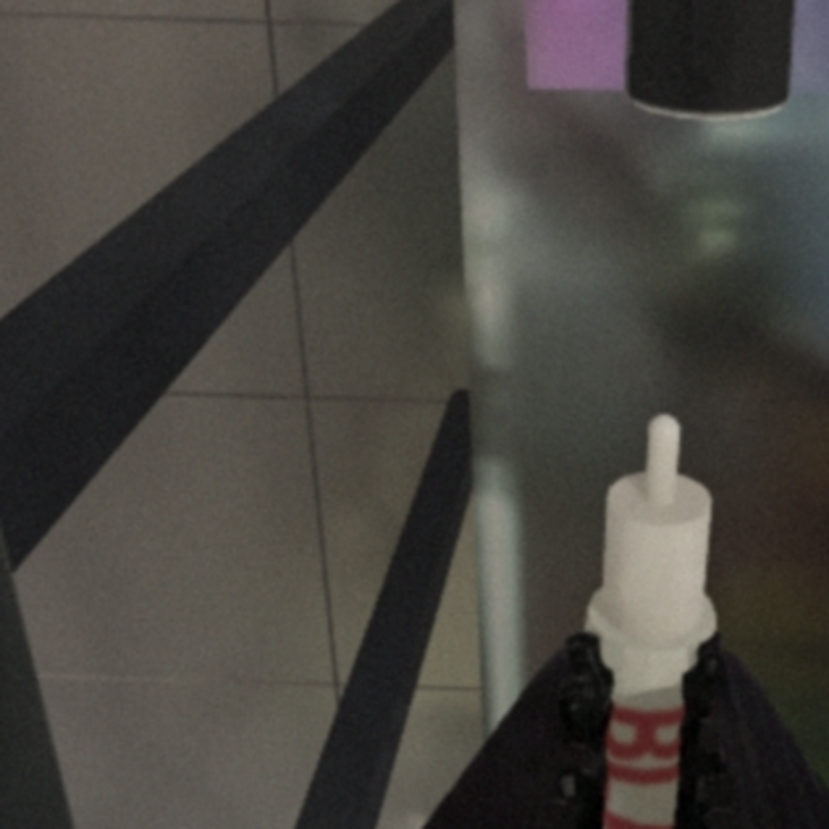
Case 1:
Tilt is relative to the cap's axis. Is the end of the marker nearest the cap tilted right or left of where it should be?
right
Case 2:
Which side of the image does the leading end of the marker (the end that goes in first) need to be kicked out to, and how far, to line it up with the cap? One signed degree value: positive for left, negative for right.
2°
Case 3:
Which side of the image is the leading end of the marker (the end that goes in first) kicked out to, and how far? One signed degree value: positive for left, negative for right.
-2°
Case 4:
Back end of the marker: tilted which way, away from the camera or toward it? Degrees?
Toward the camera, 2°
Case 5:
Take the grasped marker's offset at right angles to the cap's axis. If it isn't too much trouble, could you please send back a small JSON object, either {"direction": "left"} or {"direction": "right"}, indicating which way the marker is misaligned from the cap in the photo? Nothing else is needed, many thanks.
{"direction": "left"}
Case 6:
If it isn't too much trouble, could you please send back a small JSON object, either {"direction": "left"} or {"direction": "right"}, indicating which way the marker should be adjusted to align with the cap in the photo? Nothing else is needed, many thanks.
{"direction": "right"}
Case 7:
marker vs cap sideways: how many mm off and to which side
2 mm, left
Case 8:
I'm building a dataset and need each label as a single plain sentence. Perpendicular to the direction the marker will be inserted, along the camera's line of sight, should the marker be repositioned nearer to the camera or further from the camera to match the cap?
It should be repositioned further from the camera.
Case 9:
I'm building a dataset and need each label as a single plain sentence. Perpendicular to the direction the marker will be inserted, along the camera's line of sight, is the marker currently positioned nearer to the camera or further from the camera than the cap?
It is positioned nearer to the camera.
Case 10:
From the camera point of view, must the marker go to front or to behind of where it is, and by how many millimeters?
To behind, 2 mm
